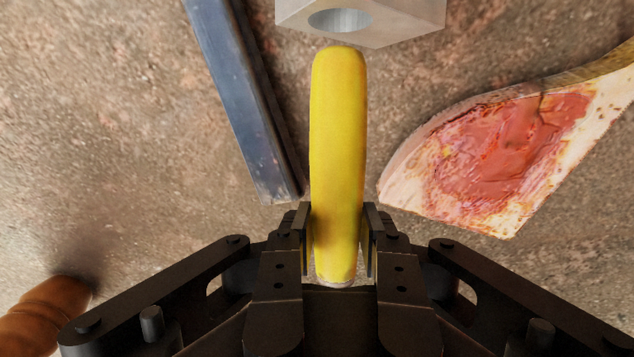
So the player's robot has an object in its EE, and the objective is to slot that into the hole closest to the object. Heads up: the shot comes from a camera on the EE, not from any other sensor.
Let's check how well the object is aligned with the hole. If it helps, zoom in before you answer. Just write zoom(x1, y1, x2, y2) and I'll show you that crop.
zoom(180, 0, 500, 320)
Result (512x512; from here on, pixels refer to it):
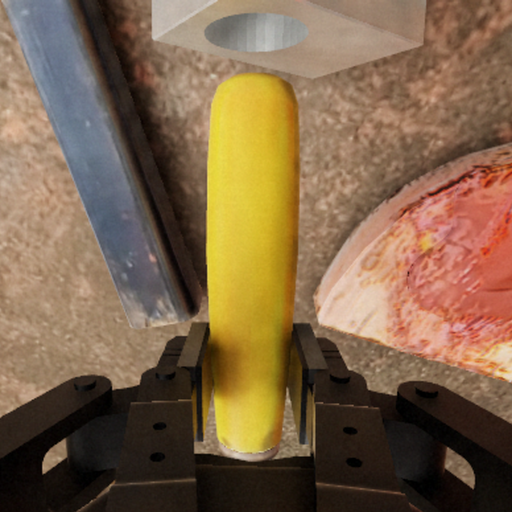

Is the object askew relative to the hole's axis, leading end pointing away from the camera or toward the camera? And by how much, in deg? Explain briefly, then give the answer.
If it were straight, the object would be seen about 75° from end-on
It's seen about 78° from end-on
Its tail end leans 78 - 75 = 3° away from the camera, so its leading end points toward the camera
Final answer: Toward, 3°

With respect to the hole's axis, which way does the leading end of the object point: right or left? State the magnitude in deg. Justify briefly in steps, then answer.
Leading end at (255, 76)
50 mm back along its center line: (252, 252)
If it were straight, that would be at (250, 253)
The difference has a component of 1.2 px right
At about 3.32 px/mm, that's 1.2 / 3.32 = 0.4 mm
Its tail end leans asin(0.4 / 50) = 0° that way
Final answer: 0°
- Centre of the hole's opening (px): (255, 34)
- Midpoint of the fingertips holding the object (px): (250, 358)
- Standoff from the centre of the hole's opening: 10.4 mm
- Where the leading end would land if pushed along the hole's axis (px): (256, 37)
